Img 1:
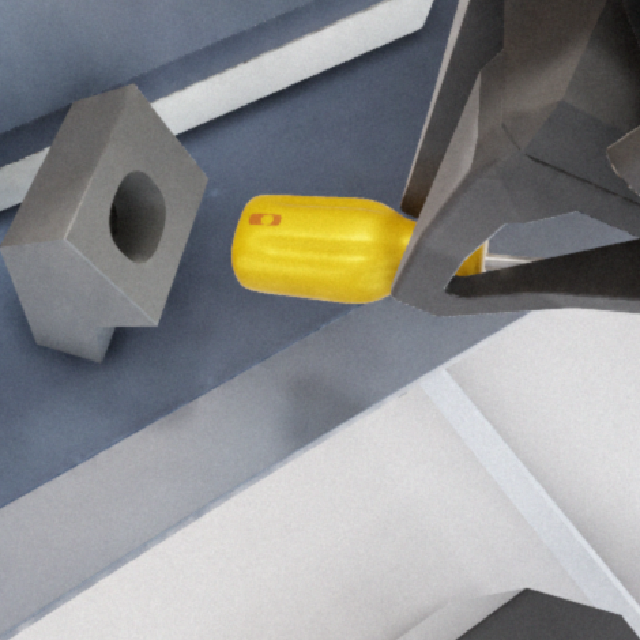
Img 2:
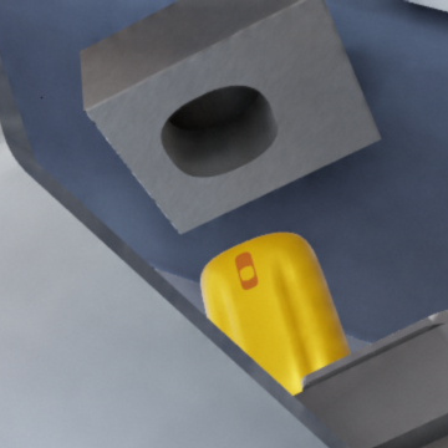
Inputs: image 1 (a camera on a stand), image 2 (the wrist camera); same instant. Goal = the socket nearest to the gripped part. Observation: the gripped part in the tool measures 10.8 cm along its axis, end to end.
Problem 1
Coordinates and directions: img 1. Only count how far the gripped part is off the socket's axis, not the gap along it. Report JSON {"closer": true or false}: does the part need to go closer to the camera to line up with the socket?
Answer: {"closer": true}
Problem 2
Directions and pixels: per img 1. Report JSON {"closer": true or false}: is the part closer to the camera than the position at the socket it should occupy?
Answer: {"closer": false}
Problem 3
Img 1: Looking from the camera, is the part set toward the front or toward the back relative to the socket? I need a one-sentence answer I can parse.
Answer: It is set toward the back.
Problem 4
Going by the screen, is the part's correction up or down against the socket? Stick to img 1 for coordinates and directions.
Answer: The correction is up on the screen.
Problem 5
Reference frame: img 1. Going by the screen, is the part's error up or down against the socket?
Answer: The error is down on the screen.
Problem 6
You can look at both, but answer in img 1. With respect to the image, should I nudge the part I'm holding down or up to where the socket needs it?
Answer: up
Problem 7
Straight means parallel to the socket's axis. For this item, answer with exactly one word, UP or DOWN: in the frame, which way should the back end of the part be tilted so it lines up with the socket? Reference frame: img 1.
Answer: UP
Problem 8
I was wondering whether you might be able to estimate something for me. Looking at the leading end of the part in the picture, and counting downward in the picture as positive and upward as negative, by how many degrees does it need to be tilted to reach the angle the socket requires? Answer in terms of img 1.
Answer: +10°
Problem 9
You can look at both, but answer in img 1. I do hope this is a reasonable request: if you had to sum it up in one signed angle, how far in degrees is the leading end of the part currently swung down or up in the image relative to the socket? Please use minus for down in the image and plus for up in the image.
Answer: +10°
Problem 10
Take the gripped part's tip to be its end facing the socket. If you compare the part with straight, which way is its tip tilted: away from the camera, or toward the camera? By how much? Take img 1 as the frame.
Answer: Toward the camera, 8 degrees
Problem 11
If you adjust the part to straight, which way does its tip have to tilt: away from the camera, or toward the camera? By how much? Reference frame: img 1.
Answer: Away from the camera, 8 degrees
